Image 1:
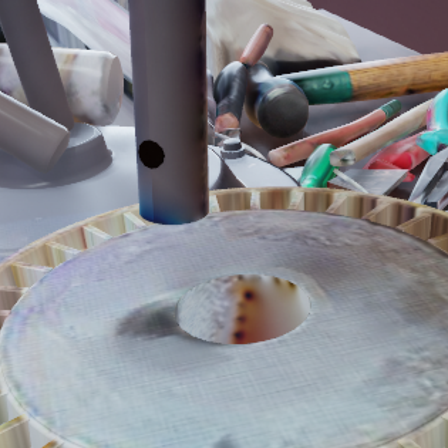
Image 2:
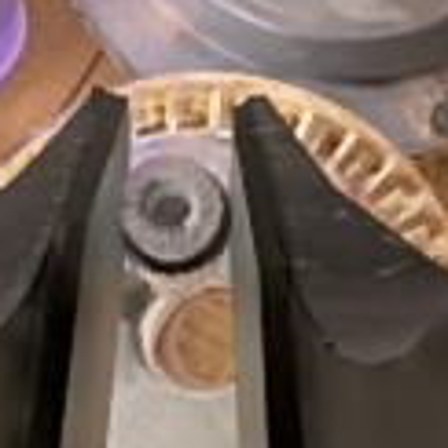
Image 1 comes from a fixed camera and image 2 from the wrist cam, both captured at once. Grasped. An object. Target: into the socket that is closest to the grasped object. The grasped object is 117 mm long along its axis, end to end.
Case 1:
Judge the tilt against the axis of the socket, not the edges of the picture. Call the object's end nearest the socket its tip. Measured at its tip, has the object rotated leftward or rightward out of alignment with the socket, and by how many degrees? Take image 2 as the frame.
Leftward, 5°
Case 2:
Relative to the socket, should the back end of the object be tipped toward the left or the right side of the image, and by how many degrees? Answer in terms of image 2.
Toward the left side, 5 degrees
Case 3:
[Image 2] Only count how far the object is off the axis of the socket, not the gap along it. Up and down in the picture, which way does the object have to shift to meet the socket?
Down
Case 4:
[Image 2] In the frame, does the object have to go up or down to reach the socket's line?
It has to go down in the frame.
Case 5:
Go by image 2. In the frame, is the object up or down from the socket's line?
It's up from the line in the frame.
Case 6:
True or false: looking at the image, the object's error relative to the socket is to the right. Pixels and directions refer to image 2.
False
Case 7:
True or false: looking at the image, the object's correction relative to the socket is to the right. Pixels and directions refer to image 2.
True
